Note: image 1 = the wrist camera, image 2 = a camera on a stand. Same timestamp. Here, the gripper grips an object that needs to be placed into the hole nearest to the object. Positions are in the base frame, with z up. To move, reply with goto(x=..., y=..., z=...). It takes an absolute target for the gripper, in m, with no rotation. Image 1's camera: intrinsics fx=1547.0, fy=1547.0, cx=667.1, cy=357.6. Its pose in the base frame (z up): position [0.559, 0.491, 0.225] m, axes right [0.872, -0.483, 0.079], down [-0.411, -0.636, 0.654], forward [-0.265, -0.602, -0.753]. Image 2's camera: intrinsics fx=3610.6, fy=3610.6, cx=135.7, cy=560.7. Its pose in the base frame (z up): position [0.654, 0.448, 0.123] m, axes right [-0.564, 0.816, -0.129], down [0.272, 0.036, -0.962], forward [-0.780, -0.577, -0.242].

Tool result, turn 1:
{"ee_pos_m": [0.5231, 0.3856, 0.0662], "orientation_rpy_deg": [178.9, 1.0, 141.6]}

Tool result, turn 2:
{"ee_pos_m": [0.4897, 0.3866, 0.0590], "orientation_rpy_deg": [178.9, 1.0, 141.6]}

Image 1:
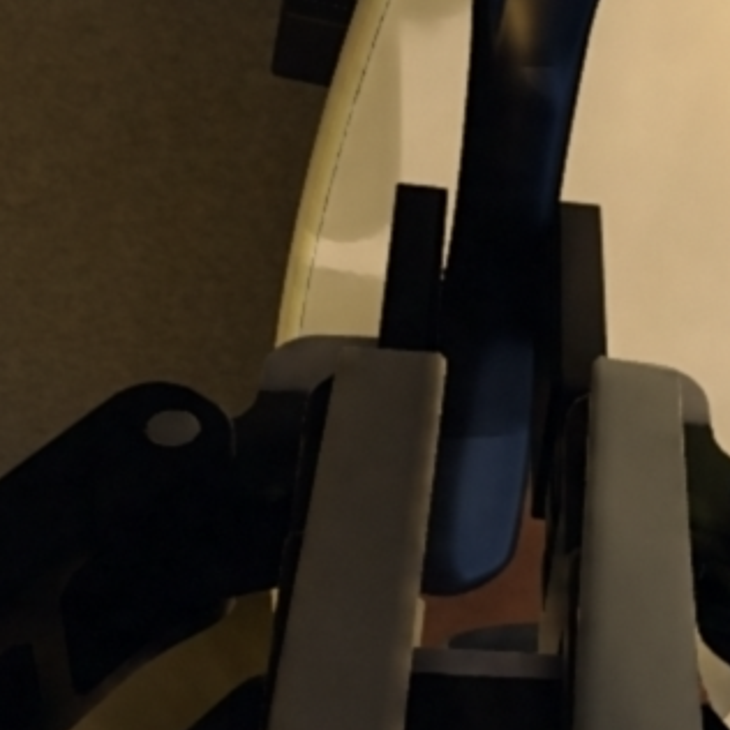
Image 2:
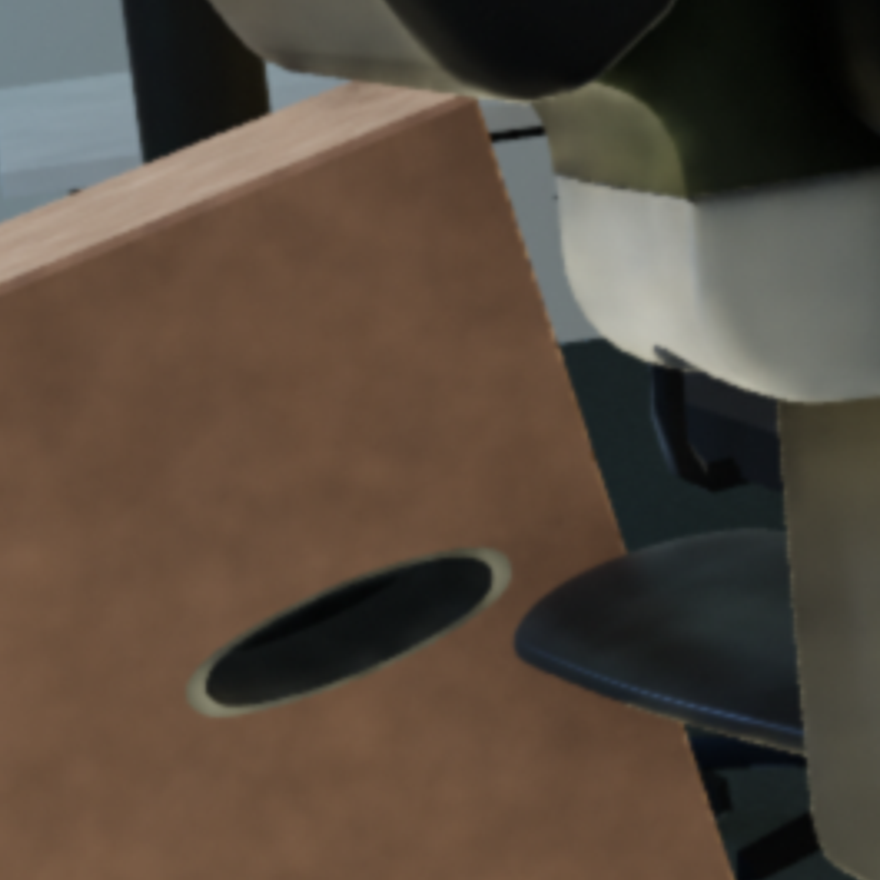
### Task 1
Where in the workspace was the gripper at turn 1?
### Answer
[0.5231, 0.3856, 0.0662]

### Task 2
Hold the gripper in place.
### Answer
goto(x=0.4897, y=0.3866, z=0.0590)
